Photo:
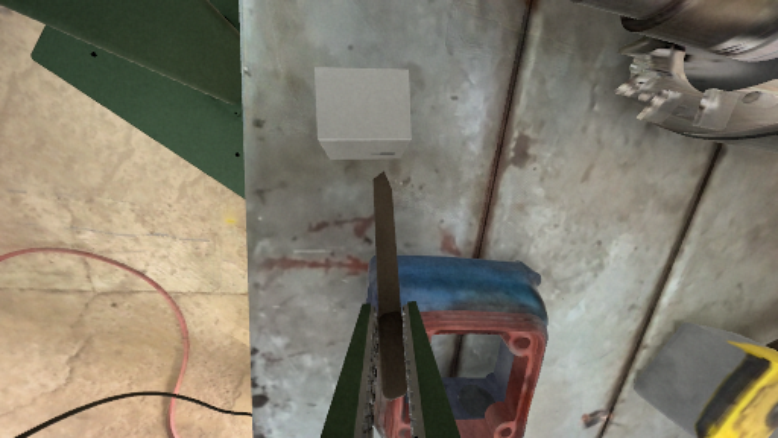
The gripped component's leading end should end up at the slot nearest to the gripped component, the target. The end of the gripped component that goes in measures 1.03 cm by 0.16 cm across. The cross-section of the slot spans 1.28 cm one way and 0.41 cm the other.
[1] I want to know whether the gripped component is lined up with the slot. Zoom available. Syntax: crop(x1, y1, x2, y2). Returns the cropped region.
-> crop(300, 120, 460, 280)
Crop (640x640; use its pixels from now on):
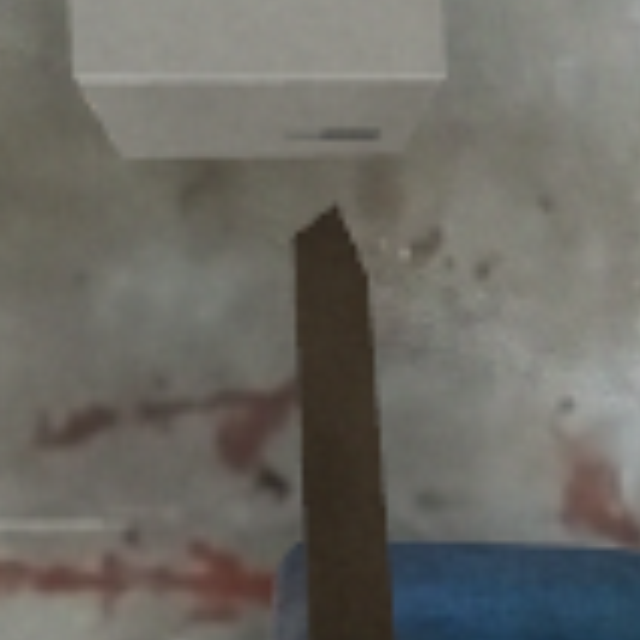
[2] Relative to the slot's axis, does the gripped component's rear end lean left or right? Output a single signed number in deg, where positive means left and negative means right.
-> -1
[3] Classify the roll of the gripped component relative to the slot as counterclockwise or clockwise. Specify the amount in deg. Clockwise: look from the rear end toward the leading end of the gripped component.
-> Hard to tell from this view: probably between 24° clockwise and 13° counterclockwise. A closer look or another angle would help.
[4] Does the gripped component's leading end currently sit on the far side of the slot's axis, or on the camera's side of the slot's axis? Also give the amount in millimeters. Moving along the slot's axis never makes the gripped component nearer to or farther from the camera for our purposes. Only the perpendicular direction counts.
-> Can't tell exactly from this view: probably between 1 mm to the camera's side and 12 mm to the far side. A closer look or another angle would help.
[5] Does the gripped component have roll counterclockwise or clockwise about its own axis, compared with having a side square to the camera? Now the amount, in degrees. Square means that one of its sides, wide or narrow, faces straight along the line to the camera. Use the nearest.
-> Hard to tell from this view: probably between 50° clockwise and 13° clockwise. A closer look or another angle would help.
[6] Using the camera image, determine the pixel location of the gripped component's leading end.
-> [329, 204]
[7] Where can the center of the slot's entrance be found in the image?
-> [330, 135]
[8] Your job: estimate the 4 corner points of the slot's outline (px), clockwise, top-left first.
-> [281, 131], [380, 130], [376, 138], [281, 140]
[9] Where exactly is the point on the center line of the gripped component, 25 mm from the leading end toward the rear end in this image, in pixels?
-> [339, 391]
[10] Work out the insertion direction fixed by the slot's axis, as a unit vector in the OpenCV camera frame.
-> [-0.04, -1.00, -0.01]
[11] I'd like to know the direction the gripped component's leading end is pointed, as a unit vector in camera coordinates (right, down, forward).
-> [-0.06, -1.00, -0.02]
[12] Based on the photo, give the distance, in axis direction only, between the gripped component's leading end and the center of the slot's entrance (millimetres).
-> 8
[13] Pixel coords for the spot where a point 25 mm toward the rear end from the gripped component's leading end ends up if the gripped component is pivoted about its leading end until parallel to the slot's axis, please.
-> [336, 391]
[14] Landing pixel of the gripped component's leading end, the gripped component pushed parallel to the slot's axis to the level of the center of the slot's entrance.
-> [326, 142]
